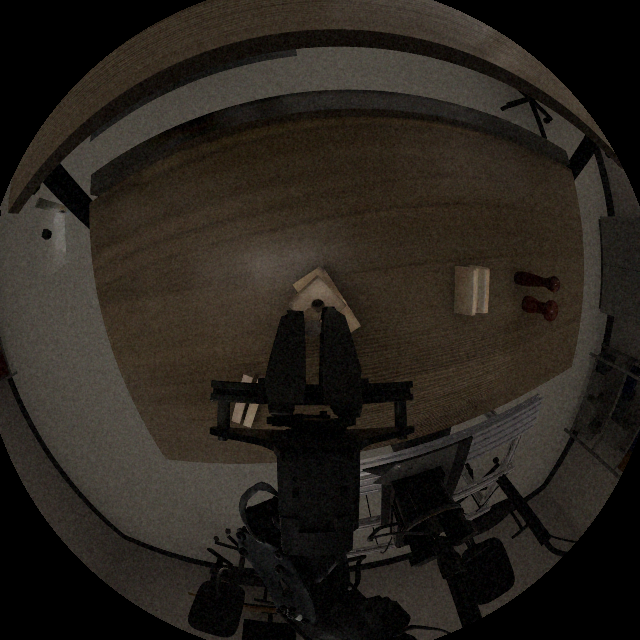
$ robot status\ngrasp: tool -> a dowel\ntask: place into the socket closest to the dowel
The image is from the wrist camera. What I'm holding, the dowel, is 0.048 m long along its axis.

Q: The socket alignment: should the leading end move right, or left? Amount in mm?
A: 5 mm right

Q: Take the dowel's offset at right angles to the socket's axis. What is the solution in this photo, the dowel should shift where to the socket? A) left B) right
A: B

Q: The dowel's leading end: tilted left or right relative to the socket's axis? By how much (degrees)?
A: 0.9 degrees left

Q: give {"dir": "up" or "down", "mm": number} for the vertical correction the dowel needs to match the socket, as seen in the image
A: {"dir": "up", "mm": 6}

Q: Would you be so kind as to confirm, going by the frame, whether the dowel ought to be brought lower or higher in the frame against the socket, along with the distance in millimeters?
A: Higher, 6 mm

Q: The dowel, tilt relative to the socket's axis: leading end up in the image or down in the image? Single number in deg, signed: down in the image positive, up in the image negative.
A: +4.2

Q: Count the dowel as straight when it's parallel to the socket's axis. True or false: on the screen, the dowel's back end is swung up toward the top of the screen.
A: True
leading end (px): (310, 314)
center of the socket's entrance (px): (317, 305)
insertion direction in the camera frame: [-0.05, -0.25, 0.97]
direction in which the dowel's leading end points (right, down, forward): [-0.06, -0.17, 0.98]

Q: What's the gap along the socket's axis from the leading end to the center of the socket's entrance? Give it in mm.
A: Unclear from nearly end-on: about 0 to 16 mm. A side view would help.
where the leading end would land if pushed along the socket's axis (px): (310, 313)
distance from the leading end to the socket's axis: 8 mm
